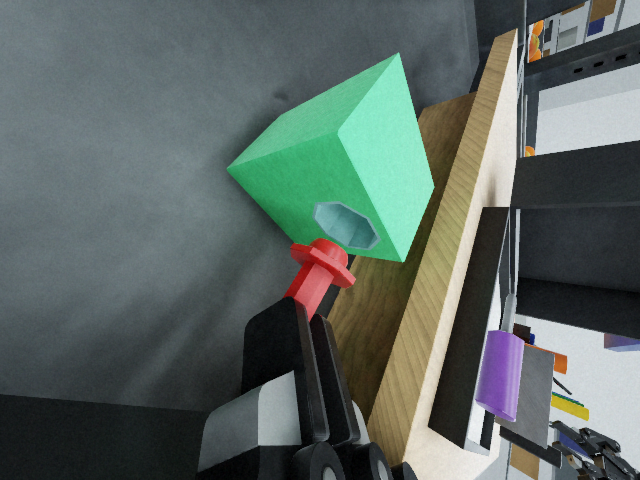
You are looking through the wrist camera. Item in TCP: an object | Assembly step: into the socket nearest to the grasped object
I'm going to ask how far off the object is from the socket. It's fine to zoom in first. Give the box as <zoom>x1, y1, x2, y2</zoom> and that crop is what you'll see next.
<zoom>240, 160, 410, 330</zoom>
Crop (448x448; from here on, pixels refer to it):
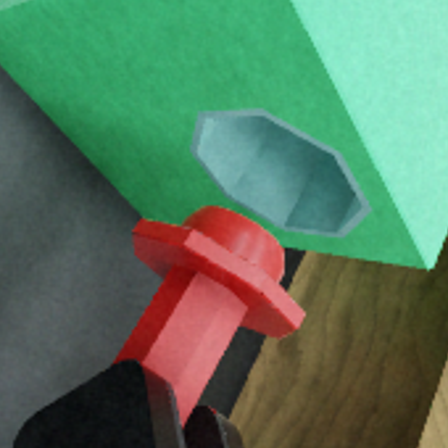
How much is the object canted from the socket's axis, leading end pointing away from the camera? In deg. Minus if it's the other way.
-4
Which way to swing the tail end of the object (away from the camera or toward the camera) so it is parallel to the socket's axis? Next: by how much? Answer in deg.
Toward, 4°
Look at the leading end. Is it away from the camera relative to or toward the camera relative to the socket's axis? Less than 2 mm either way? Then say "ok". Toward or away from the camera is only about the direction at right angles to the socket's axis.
Toward
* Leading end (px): [241, 233]
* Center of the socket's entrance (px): [274, 178]
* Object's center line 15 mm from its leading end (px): [194, 313]
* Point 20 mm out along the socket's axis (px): [219, 271]
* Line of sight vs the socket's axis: 60°
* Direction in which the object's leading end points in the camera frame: [0.49, -0.80, 0.34]
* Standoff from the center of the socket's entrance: 13.5 mm
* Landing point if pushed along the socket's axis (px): [277, 170]
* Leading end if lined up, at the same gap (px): [238, 239]
